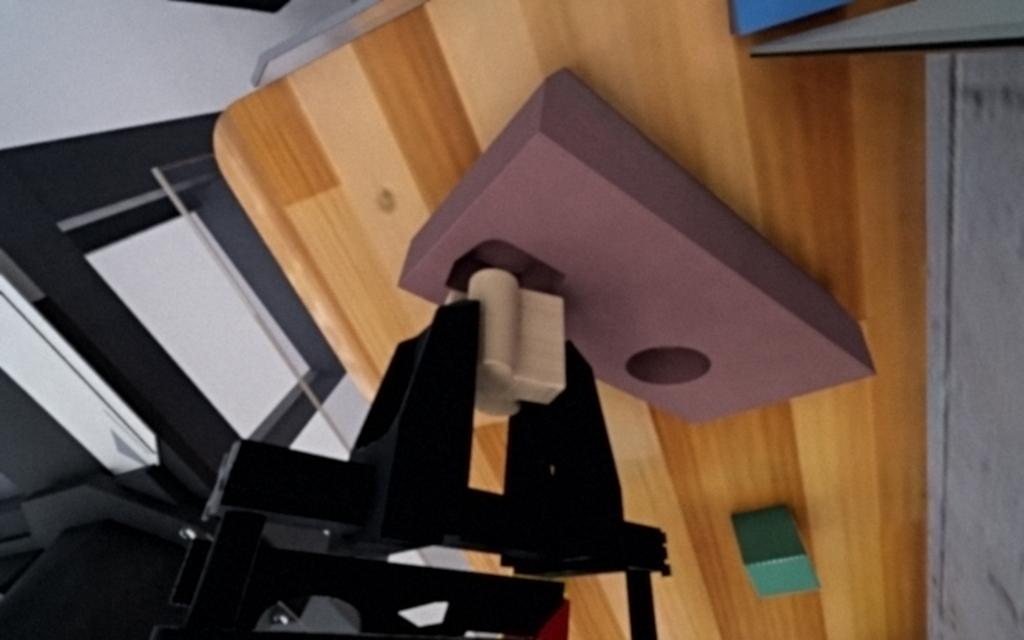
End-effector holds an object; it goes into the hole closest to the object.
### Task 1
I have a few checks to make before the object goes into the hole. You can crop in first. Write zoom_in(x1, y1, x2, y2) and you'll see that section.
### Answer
zoom_in(360, 160, 650, 450)
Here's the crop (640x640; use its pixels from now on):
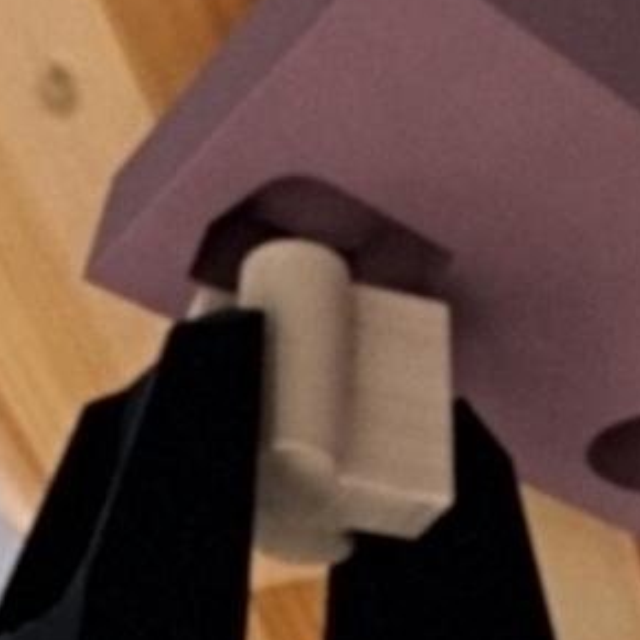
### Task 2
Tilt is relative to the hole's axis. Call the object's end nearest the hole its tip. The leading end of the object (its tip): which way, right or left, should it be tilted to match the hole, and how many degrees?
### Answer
Right, 4°
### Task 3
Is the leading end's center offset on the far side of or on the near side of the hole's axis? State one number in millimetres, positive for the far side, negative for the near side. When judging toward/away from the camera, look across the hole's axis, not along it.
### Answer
-1.6
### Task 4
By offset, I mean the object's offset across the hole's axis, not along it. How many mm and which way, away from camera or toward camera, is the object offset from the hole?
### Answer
1.6 mm toward the camera.
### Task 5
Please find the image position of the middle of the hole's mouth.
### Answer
(315, 265)
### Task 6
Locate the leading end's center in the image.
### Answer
(308, 320)
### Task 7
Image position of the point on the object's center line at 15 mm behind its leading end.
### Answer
(301, 427)
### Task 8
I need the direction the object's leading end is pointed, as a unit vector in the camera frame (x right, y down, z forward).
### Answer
[0.04, -0.84, 0.54]
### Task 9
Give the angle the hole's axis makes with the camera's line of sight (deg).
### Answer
53
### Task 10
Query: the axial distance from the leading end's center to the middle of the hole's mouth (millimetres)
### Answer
9.7
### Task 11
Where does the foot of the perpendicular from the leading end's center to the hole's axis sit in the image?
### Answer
(305, 327)
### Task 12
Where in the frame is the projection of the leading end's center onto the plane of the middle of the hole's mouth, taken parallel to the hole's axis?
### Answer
(318, 258)
